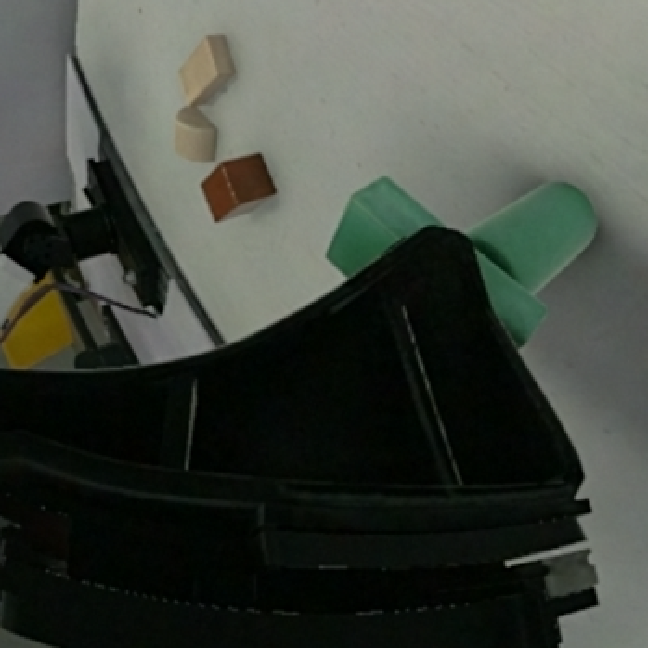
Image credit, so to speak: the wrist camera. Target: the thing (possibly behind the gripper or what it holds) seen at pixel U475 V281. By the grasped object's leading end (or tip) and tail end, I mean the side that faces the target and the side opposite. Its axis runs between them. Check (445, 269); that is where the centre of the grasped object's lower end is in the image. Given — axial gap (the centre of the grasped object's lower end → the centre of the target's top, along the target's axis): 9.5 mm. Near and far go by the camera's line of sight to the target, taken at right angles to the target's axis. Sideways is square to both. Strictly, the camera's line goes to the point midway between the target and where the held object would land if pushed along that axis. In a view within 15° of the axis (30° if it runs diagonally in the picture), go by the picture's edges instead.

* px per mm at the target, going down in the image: 3.2
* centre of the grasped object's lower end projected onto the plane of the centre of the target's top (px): (464, 257)
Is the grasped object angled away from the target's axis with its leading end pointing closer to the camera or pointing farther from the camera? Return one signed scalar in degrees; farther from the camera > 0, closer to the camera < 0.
0.0
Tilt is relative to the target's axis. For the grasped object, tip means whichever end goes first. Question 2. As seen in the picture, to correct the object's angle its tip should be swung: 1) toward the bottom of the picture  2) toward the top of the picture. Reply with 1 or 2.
1
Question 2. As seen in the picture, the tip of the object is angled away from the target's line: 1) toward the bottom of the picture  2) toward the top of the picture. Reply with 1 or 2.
2
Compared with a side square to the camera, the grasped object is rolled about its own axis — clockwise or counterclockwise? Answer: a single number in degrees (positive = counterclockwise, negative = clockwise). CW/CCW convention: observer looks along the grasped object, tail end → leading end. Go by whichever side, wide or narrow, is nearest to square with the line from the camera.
7.9
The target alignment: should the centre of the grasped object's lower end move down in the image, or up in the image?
down
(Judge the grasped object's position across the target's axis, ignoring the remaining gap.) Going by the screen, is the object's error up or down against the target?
The error is up on the screen.
